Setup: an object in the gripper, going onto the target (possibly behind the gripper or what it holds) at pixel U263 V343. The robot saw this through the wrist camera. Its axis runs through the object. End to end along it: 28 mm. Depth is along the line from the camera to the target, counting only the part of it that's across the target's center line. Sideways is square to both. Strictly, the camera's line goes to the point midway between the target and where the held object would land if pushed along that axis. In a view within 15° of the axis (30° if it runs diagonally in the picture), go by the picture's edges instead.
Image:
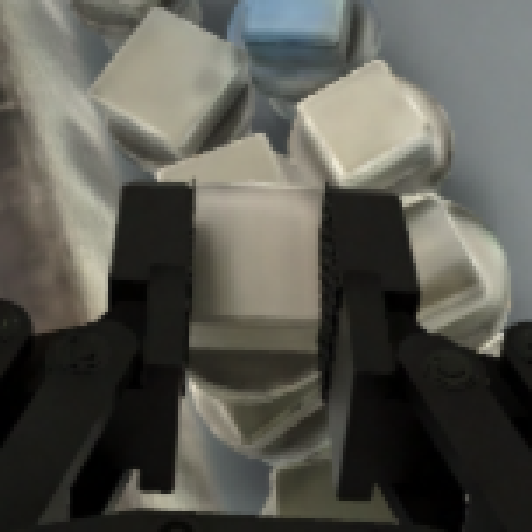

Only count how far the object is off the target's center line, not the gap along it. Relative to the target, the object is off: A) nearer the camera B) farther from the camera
A
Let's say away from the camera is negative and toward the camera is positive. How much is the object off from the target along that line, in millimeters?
+3.9 mm
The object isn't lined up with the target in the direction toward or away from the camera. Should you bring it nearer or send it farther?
Farther
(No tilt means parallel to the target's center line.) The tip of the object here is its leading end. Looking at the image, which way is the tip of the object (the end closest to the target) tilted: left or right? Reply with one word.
left
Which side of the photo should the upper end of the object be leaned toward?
The left.
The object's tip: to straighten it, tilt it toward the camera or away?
Toward, by 7°.
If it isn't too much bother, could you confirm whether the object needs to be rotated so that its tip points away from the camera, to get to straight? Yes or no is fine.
No
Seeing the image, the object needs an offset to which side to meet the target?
The right
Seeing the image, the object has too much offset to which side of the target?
The left
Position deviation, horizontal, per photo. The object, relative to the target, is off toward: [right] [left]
Left
